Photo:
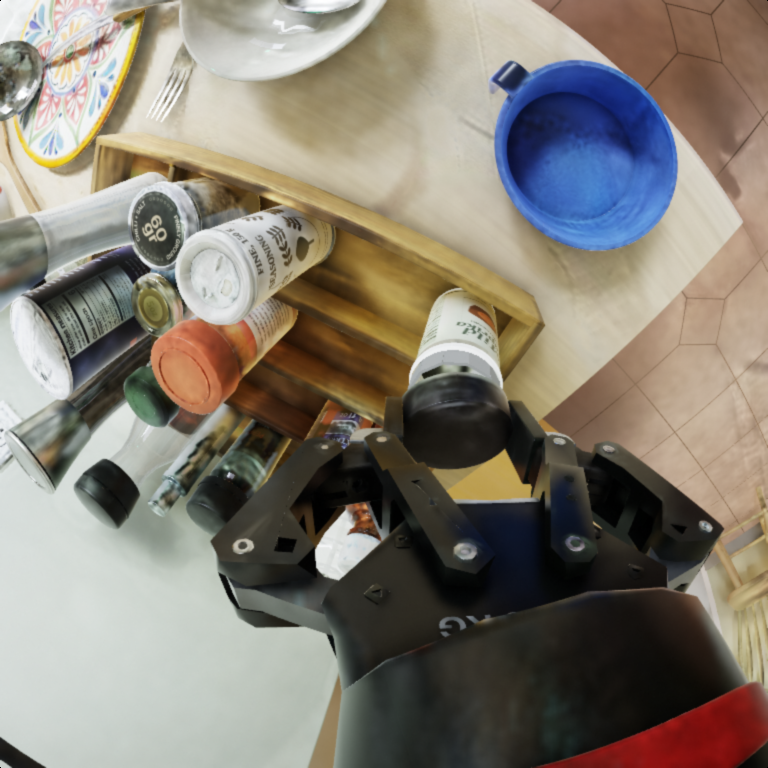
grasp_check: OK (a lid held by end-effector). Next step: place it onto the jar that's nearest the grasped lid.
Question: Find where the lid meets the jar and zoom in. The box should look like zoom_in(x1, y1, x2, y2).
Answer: zoom_in(340, 300, 520, 480)
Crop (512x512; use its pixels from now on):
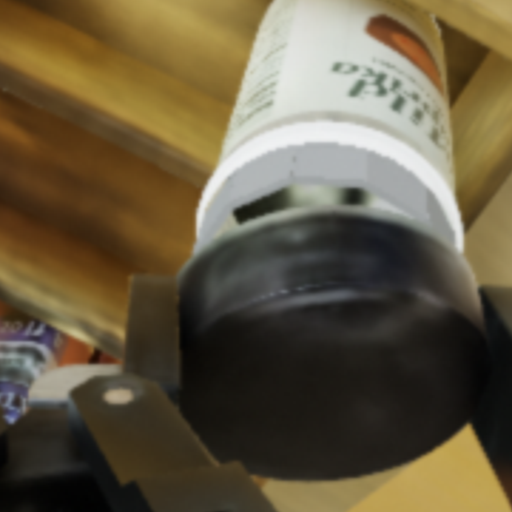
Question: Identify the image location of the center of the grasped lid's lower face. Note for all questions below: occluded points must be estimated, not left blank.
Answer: (321, 318)
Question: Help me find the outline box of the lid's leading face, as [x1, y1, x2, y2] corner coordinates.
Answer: [163, 203, 476, 409]
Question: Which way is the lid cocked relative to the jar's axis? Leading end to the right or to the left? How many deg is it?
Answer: left, 10°
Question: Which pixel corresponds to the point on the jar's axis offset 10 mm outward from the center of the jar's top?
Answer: (318, 329)
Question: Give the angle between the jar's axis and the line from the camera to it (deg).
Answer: 36°
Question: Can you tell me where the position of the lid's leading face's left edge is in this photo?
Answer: (162, 320)
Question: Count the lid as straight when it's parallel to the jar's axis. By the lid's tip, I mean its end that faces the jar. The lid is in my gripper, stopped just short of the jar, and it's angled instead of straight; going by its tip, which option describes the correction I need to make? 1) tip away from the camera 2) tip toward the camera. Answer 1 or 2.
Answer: 1
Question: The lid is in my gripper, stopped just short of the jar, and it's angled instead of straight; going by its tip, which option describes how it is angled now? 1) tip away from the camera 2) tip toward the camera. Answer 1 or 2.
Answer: 2
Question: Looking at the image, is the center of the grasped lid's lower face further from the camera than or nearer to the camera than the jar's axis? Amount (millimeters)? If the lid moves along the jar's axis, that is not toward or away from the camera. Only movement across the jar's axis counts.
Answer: nearer, 0.4 mm
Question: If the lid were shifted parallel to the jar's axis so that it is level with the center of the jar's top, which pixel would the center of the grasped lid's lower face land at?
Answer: (324, 291)
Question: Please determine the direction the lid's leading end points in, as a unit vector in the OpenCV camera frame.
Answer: [0.04, -0.71, 0.70]
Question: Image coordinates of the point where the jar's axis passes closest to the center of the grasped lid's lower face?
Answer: (319, 319)
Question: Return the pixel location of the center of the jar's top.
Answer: (322, 292)
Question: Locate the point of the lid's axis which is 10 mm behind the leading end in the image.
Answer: (326, 367)
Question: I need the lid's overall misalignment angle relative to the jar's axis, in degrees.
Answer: 16°
